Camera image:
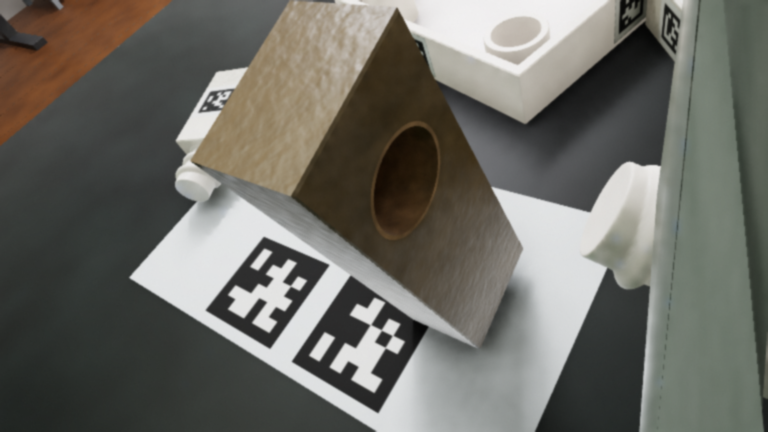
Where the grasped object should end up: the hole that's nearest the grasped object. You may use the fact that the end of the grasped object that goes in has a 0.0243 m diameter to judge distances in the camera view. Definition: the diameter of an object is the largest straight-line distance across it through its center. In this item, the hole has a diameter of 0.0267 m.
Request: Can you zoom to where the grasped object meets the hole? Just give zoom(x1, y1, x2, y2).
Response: zoom(270, 0, 640, 370)
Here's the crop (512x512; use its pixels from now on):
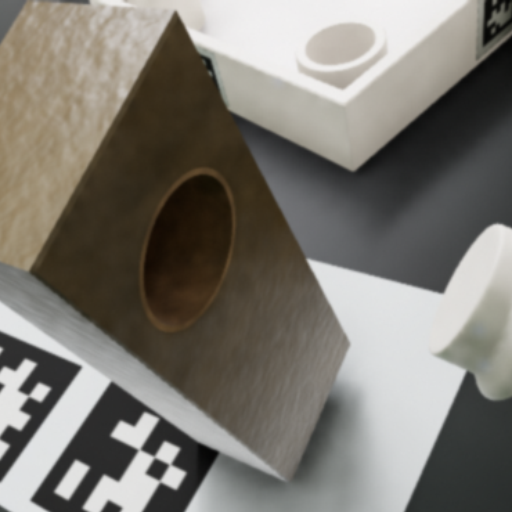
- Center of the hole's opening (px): [191, 251]
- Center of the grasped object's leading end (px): [462, 289]
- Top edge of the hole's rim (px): [211, 175]
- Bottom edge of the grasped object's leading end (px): [430, 354]
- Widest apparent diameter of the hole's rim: 156 px
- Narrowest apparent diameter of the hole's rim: 81 px
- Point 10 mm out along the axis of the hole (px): [241, 265]
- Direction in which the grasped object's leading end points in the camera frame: [-0.90, -0.41, 0.14]
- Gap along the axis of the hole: 44.4 mm
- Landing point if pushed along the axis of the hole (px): [193, 221]
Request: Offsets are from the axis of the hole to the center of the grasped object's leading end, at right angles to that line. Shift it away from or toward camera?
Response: Away
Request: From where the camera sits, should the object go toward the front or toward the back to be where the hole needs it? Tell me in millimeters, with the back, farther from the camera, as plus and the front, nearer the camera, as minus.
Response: +1.7 mm
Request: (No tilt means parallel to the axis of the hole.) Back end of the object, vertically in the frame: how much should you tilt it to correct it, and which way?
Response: 9°, up
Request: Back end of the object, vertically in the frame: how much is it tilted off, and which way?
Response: 9°, down
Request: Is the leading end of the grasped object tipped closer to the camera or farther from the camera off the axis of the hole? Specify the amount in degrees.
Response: 24° closer
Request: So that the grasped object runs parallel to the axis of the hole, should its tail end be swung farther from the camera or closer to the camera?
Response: Closer
